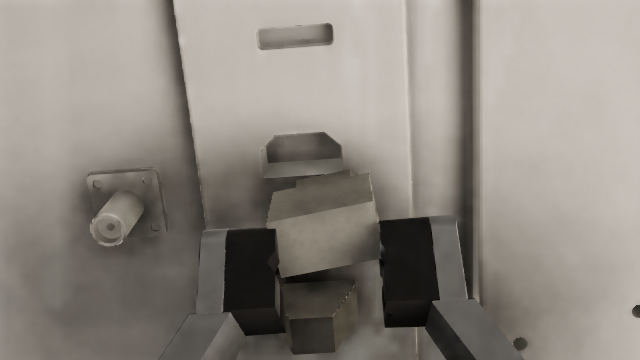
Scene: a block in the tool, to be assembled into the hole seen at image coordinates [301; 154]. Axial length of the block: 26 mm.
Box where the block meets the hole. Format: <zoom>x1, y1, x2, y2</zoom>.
<zoom>210, 100, 420, 310</zoom>
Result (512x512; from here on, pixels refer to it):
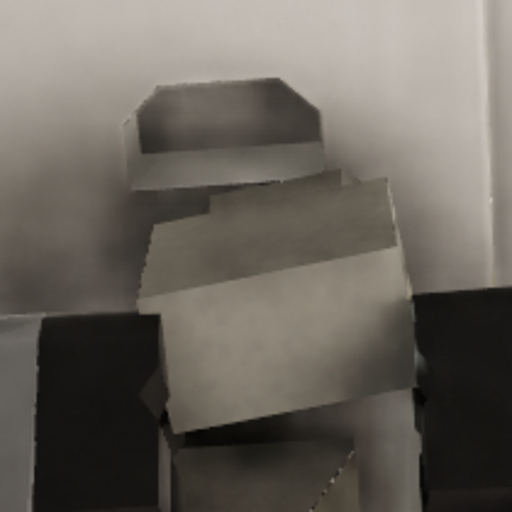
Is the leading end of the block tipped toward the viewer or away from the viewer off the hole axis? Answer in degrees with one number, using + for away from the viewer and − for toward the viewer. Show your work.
If it were straight, the block would be seen about 21° from end-on
It's seen about 21° from end-on
Its back end leans 21 - 21 = 0°
=> 0
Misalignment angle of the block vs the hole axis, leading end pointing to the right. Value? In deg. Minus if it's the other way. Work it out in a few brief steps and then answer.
Leading end at (285, 221)
20 mm back along its center line: (283, 309)
If it were straight, that would be at (284, 306)
The difference has a component of 0.1 px to the left
At about 12.06 px/mm, that's 0.1 / 12.06 = 0.0 mm
Its back end leans asin(0.0 / 20) = 0° that way
=> 0
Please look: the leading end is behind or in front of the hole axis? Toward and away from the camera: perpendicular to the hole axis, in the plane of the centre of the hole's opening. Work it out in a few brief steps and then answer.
Leading end at (285, 221), hole at (223, 133)
Gap along the axis ≈ 2.8 mm
Pushed straight in, it lands at (285, 211)
Its miss has a component of 72.7 px away from the viewer
Scale that way ≈ 9.92 px/mm
Offset = 72.7 / 9.92 = 7.3 mm
=> Behind
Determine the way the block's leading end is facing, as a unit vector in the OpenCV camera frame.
[0.02, -0.35, 0.94]
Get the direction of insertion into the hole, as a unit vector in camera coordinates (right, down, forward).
[0.02, -0.34, 0.94]
